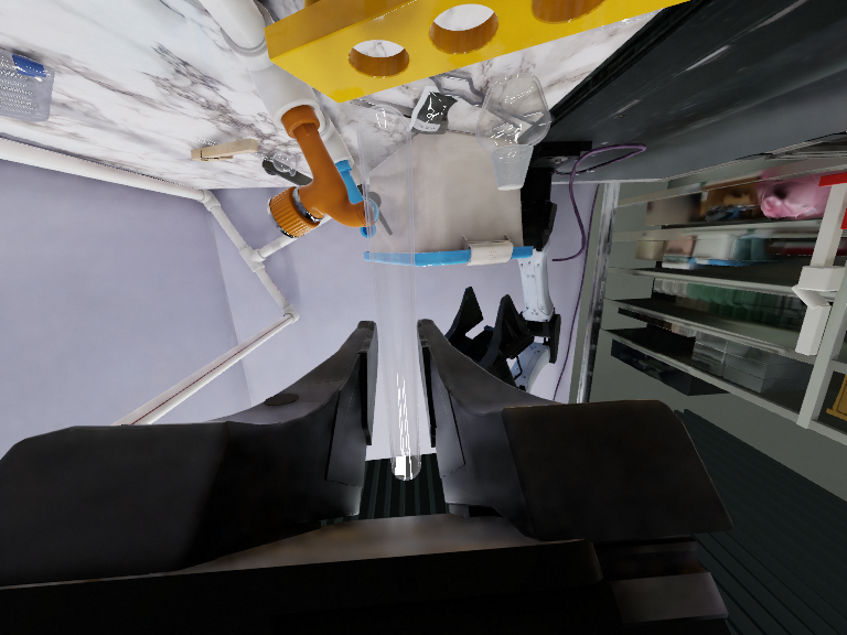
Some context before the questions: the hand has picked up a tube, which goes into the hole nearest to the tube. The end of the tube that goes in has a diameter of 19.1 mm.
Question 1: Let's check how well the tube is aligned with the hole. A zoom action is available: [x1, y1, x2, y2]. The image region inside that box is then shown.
[120, 0, 520, 400]
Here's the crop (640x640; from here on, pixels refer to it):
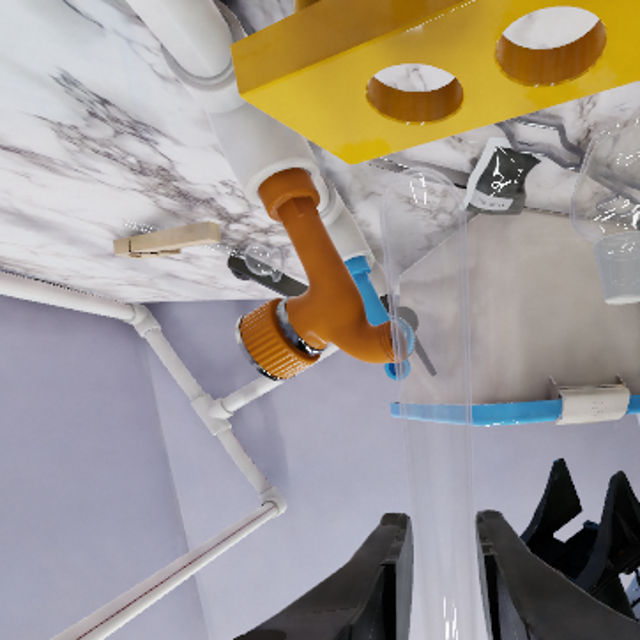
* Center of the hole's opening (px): [416, 97]
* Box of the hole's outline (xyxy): [366, 64, 463, 123]
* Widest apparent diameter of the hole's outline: 96 px
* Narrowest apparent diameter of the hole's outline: 59 px
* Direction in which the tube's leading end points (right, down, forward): [-0.01, -0.88, -0.48]
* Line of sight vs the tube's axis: 82.5°
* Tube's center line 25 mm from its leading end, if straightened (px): [428, 291]
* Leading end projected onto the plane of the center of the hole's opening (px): [413, 66]
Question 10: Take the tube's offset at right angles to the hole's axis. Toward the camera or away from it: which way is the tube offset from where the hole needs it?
Toward
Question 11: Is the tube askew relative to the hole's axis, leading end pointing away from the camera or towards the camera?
Towards
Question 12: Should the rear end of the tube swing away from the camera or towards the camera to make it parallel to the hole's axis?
Towards
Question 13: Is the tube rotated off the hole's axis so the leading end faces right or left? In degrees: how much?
0.0°
